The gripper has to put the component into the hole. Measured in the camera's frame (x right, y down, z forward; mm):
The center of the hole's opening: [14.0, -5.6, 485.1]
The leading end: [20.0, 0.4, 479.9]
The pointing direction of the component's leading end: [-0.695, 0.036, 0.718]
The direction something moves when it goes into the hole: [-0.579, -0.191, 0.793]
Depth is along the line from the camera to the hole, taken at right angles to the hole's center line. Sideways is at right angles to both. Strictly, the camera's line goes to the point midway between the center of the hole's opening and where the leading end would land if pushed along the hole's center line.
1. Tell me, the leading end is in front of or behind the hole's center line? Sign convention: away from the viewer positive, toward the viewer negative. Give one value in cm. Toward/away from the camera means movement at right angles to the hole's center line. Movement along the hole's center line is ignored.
0.28
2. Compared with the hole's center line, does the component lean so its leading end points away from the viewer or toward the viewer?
toward
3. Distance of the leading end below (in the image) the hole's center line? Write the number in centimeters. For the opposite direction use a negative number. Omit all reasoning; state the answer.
0.39
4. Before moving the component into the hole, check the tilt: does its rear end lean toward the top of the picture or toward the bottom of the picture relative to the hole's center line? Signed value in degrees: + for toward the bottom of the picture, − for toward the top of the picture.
-14
